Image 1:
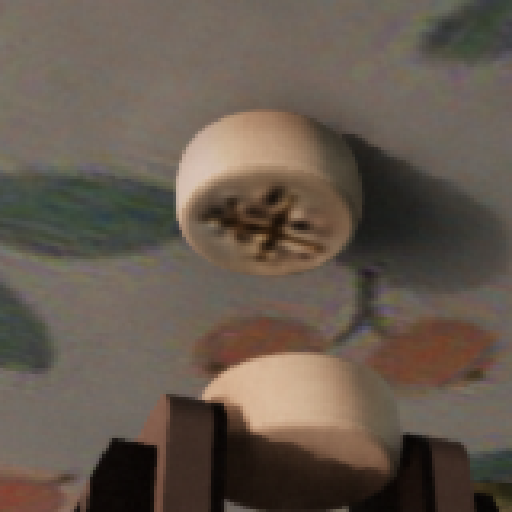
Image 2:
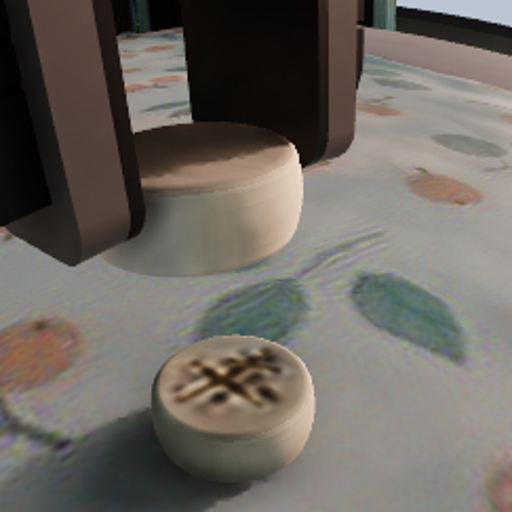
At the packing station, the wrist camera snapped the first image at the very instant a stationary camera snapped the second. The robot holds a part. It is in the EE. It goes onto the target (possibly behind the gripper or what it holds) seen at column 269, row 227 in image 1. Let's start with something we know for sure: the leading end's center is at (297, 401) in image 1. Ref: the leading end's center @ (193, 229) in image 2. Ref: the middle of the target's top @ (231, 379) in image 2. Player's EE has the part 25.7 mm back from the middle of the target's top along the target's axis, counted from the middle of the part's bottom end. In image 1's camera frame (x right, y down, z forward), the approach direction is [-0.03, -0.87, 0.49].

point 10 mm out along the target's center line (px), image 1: (269, 288)
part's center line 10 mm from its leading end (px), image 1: (299, 473)
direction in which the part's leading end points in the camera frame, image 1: [-0.05, -0.87, 0.50]
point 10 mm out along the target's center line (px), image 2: (227, 324)
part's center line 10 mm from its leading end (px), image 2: (185, 149)
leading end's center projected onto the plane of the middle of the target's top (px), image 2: (209, 391)
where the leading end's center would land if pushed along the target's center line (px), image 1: (295, 235)
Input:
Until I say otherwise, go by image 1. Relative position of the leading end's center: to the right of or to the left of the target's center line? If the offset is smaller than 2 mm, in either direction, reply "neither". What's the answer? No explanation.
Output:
right
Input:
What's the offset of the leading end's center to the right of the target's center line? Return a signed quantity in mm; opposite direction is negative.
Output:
+3
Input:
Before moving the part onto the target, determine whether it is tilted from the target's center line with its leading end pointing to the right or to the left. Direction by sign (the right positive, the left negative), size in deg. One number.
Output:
-1
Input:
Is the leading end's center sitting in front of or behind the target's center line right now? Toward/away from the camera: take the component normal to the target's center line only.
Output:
behind
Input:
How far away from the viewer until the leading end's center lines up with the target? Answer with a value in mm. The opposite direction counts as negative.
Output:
-2
